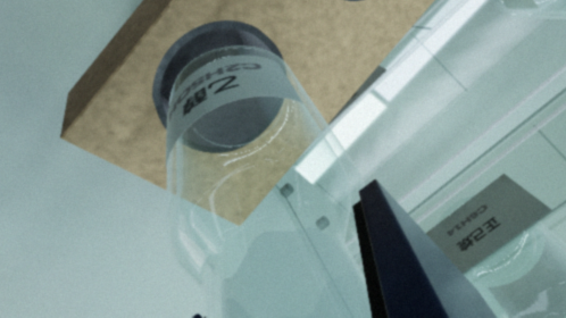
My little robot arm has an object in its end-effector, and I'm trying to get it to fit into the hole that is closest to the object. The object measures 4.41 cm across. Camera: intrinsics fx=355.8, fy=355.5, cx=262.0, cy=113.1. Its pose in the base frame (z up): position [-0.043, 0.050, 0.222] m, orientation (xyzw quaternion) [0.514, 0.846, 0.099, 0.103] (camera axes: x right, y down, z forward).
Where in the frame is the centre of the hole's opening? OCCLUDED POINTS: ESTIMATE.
(225, 91)
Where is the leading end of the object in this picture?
(235, 104)
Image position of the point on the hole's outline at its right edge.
(281, 83)
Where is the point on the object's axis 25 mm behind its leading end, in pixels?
(248, 149)
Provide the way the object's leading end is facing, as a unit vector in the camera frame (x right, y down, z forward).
[-0.21, -0.52, 0.83]
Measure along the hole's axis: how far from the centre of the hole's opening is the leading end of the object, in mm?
10.6 mm
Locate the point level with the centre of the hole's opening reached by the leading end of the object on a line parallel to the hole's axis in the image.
(225, 93)
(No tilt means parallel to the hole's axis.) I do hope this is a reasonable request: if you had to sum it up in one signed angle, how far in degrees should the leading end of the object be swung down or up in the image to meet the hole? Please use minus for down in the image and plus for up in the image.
-7°
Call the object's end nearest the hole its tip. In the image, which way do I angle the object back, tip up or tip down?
Tip down
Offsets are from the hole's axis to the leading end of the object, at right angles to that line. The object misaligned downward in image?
Yes
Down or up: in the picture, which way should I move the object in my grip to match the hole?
up
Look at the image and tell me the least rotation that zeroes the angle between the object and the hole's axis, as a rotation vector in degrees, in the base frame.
[-6, -10, 5]
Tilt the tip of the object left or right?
Left
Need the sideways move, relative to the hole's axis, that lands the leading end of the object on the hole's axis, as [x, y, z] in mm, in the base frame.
[-0.6, -0.5, 0.2]
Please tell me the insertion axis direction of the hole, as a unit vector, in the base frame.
[0.07, -0.48, -0.88]
